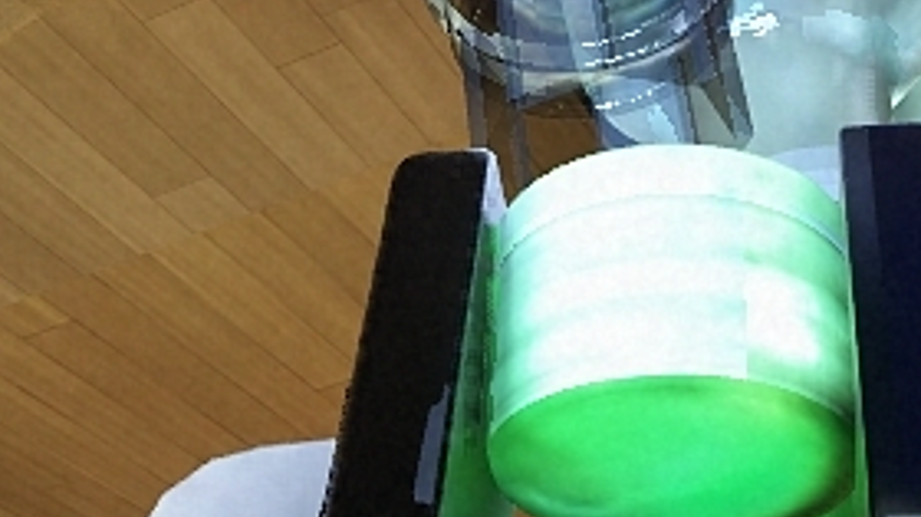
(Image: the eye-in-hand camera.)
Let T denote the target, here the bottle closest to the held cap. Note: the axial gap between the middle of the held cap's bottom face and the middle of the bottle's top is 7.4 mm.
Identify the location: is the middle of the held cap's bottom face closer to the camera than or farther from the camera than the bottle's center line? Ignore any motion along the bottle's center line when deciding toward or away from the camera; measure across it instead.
farther
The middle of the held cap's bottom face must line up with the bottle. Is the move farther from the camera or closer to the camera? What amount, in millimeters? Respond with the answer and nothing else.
2.7 mm closer
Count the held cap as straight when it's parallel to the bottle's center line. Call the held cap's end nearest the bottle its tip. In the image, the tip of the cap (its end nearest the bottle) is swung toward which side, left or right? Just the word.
right
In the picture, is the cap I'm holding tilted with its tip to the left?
No
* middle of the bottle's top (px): (613, 151)
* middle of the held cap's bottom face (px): (672, 248)
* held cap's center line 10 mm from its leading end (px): (673, 370)
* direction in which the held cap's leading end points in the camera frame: [0.03, -0.82, 0.57]
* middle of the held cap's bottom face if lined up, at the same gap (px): (627, 235)
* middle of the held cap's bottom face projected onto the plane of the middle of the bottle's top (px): (657, 165)
